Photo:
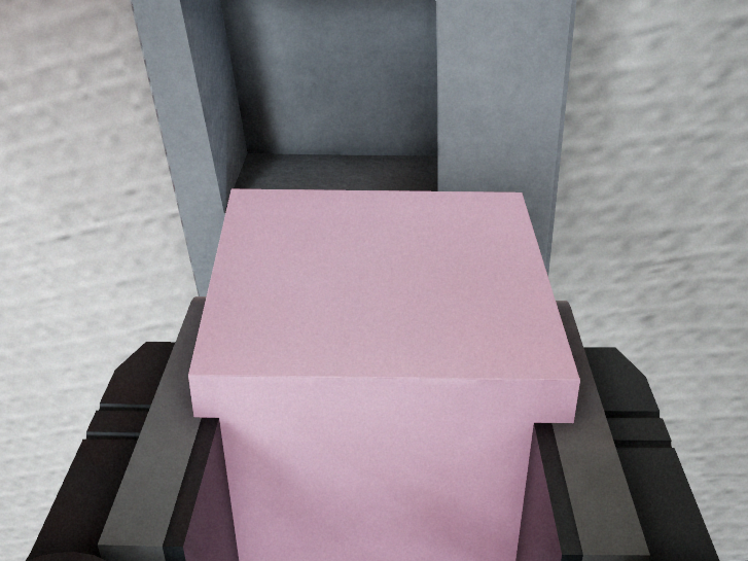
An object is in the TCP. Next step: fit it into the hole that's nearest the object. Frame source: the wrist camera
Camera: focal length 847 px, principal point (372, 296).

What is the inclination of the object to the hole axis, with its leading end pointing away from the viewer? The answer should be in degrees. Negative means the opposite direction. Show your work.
Leading end at (379, 310)
30 mm back along its center line: (374, 479)
If it were straight, that would be at (357, 497)
The difference has a component of 18.9 px toward the viewer
At about 6.18 px/mm, that's 18.9 / 6.18 = 3.1 mm
Its back end leans asin(3.1 / 30) = 6° that way, so its leading end points away from the viewer
Answer: 6
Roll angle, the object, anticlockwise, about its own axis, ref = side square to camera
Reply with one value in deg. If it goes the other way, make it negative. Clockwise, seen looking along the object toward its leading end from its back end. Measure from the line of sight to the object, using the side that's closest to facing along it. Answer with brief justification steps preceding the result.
Across its leading end, its midline runs from (246, 310) to (514, 310)
Square to the camera, that would run from (246, 306) to (514, 314)
So it's rolled about 2° anticlockwise
Answer: 2
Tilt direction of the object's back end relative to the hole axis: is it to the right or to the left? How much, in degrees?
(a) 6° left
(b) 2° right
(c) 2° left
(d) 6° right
b
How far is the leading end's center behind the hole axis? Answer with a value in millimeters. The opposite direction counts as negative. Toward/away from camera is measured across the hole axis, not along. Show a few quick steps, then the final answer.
Leading end at (379, 310), hole at (318, 115)
Gap along the axis ≈ 34.9 mm
Pushed straight in, it lands at (396, 172)
Its miss has a component of 40.4 px away from the viewer
Scale that way ≈ 5.54 px/mm
Offset = 40.4 / 5.54 = 7.3 mm
Answer: 7.3
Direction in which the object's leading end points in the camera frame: [0.02, -0.56, 0.83]
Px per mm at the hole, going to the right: 6.4
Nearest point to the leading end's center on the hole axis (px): (281, 246)
